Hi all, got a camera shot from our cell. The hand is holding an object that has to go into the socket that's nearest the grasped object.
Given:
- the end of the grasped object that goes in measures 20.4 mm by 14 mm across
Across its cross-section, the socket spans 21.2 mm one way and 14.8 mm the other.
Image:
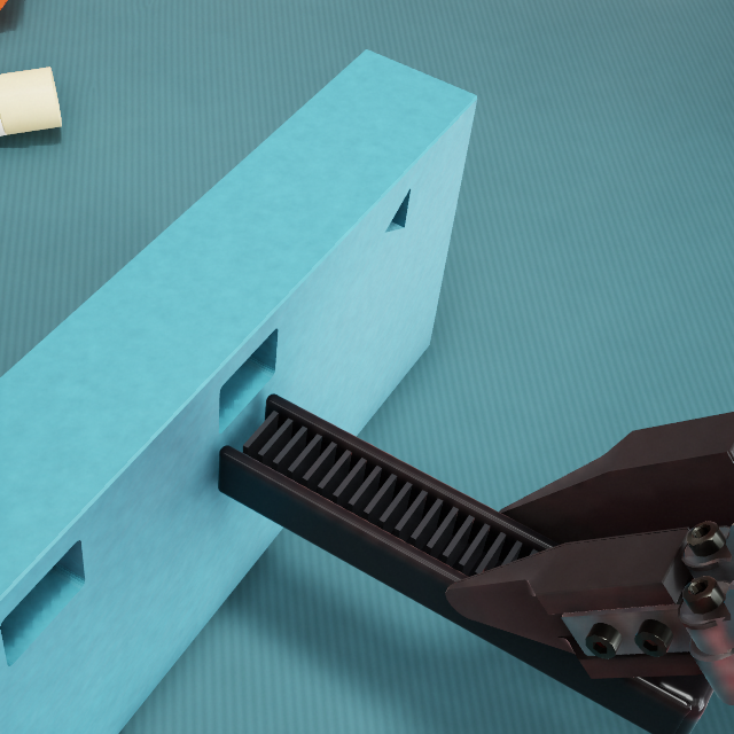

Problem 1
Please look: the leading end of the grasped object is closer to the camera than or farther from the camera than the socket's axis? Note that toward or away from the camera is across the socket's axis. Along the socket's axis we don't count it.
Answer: Farther
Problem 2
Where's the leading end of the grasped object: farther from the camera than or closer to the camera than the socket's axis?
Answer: Farther
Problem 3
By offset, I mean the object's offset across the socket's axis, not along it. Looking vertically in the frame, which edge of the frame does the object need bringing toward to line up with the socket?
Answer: The top edge
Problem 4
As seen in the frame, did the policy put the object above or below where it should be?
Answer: Below
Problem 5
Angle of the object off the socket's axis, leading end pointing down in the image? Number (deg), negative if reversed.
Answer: -1
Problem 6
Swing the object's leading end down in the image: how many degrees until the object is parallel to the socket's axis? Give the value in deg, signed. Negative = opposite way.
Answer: 1
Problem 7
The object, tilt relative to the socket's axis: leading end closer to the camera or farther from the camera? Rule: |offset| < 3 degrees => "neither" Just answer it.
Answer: neither
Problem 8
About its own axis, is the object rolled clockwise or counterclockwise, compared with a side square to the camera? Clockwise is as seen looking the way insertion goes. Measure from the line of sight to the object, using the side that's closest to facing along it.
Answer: Clockwise
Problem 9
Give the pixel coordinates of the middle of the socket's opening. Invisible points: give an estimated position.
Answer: (248, 380)
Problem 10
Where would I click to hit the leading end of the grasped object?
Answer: (243, 440)
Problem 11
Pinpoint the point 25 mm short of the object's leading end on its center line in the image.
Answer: (344, 495)
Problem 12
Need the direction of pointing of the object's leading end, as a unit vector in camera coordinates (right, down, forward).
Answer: [-0.86, -0.44, 0.27]
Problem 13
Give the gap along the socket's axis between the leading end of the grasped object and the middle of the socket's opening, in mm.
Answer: 1.7
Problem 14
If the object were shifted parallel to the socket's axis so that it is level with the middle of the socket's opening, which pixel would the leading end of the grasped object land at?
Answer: (236, 436)
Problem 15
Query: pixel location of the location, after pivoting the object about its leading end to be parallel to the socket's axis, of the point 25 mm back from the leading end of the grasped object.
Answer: (344, 494)
